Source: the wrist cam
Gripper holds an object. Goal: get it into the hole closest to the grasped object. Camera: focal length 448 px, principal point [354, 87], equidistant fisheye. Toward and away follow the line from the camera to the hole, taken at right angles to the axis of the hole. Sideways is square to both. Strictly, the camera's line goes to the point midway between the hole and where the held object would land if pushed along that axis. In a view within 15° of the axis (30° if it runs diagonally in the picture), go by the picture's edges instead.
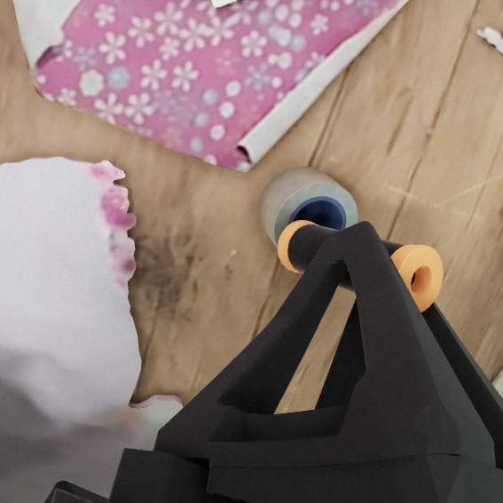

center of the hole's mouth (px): [317, 225]
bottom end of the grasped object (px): [299, 245]
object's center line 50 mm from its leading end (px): [402, 276]
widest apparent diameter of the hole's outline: 54 px
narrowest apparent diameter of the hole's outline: 45 px
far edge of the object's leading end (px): [315, 261]
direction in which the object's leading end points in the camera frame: [-0.65, 0.10, 0.75]
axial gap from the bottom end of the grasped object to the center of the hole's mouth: 6.8 mm
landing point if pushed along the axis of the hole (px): [293, 237]
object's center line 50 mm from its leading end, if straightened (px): [367, 326]
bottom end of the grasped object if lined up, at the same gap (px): [324, 233]
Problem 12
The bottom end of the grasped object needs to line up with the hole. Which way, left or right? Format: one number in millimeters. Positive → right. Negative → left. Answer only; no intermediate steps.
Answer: 9.8
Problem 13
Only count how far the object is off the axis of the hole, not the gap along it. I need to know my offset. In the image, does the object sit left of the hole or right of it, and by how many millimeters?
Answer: Left of it, 9.8 mm
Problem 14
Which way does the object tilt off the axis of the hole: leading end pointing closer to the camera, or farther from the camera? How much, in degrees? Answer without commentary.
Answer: farther, 3°
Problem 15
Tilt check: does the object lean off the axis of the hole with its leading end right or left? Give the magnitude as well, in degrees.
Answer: left, 19°
